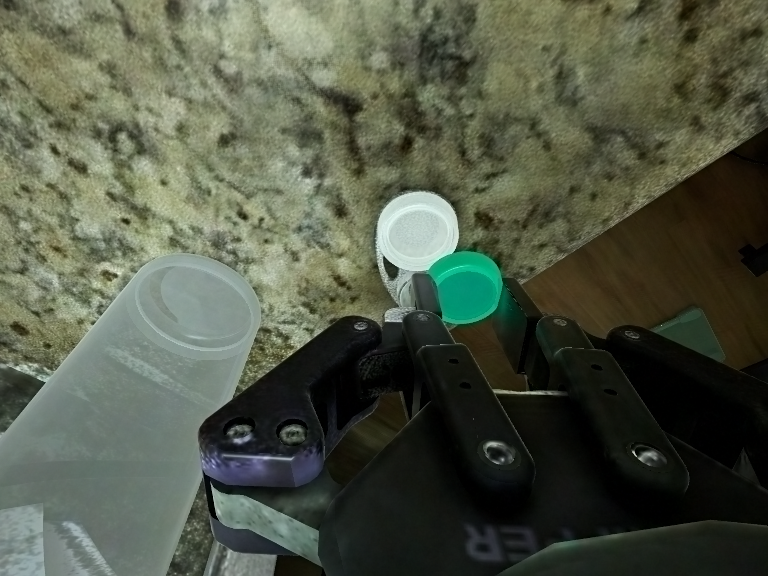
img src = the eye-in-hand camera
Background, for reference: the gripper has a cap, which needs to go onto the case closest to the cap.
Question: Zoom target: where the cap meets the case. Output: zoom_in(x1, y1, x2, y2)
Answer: zoom_in(330, 170, 590, 430)
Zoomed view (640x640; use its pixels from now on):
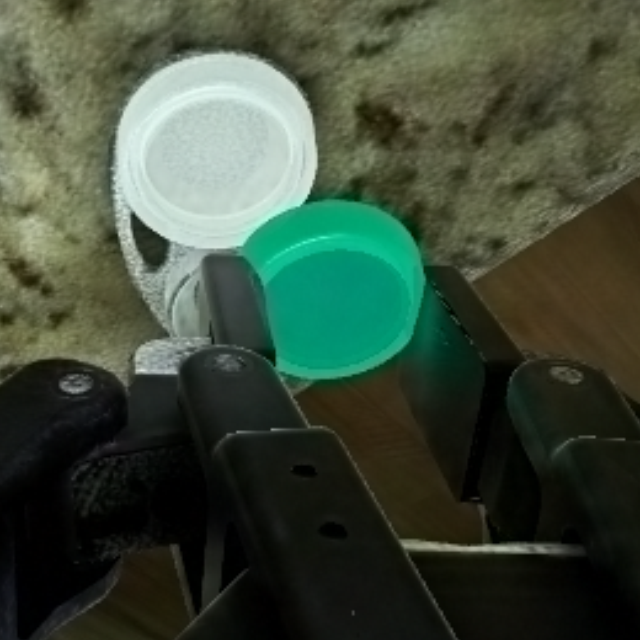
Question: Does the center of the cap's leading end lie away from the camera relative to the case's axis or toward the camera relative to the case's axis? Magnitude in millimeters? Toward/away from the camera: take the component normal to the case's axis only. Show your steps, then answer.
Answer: Leading end at [324, 278], case at [244, 315]
Gap along the axis ≈ 4.6 mm
Pushed straight on, it lands at [320, 262]
Its miss has a component of 40.2 px toward the camera
Scale that way ≈ 4.54 px/mm
Offset = 40.2 / 4.54 = 8.9 mm
=> toward, 8.9 mm
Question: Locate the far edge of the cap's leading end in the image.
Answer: [333, 348]
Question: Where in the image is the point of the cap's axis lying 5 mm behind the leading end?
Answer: [328, 297]
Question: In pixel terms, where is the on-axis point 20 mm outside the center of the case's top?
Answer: [254, 395]
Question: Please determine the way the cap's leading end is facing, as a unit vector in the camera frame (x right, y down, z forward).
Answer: [0.00, -0.62, 0.79]
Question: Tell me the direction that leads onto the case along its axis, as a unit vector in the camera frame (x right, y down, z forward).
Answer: [0.01, -0.62, 0.78]
